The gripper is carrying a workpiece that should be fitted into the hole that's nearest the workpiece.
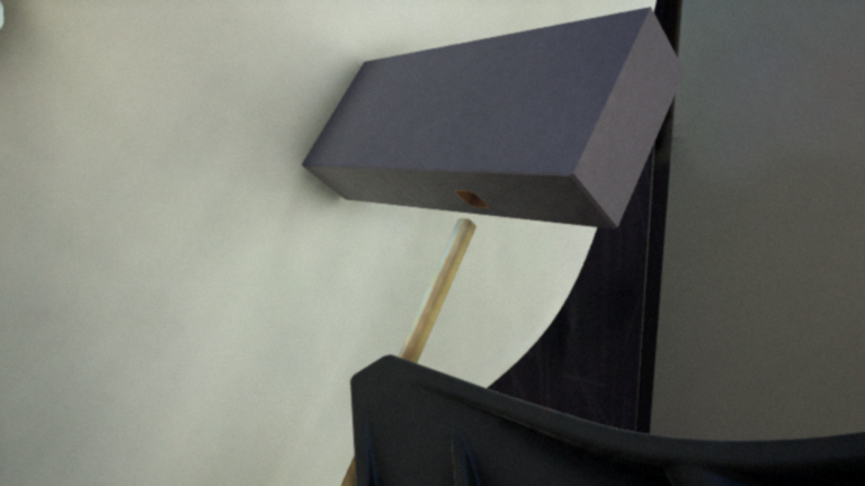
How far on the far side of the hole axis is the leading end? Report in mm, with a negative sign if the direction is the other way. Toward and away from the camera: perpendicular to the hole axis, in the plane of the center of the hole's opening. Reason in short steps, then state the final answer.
Leading end at (467,222), hole at (471,199)
Gap along the axis ≈ 5.6 mm
Pushed straight in, it lands at (476,204)
Its miss has a component of 2.4 px to the far side
Scale that way ≈ 1.34 px/mm
Offset = 2.4 / 1.34 = 1.8 mm
Answer: 1.8
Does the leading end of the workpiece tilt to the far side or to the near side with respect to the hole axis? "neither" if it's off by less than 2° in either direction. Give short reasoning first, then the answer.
Leading end at (467,222)
30 mm back along its center line: (422,326)
If it were straight, that would be at (415,325)
The difference has a component of 1.1 px to the near side
At about 0.54 px/mm, that's 1.1 / 0.54 = 2.0 mm
Its rear end leans asin(2.0 / 30) = 4° that way, so its leading end points to the far side
Answer: Far side
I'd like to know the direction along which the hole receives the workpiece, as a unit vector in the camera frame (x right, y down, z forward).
[0.45, -0.86, 0.26]
